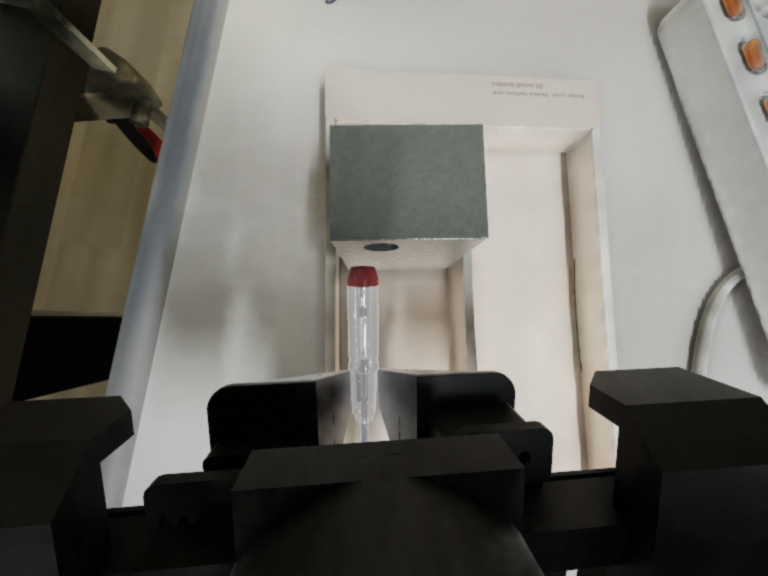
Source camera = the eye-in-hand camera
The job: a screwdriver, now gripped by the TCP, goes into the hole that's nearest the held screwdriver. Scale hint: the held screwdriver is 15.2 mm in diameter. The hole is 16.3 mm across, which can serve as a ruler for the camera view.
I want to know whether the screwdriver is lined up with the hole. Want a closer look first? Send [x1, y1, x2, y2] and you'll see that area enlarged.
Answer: [280, 210, 450, 380]
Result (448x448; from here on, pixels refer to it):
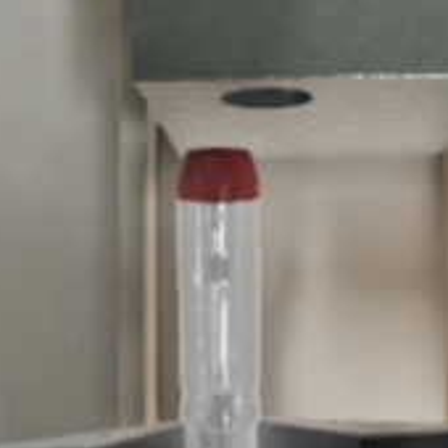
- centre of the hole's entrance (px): (266, 98)
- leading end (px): (217, 149)
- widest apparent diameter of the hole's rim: 93 px
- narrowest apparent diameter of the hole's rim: 21 px
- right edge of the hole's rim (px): (313, 98)
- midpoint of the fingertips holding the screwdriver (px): (228, 438)
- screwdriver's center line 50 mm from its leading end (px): (220, 414)
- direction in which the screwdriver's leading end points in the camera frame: [0.00, -0.99, -0.14]
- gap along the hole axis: 0.0080 m
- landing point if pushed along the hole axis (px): (217, 105)
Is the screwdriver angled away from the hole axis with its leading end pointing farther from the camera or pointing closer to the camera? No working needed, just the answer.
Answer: closer
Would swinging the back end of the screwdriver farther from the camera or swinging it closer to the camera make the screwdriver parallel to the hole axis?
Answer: closer
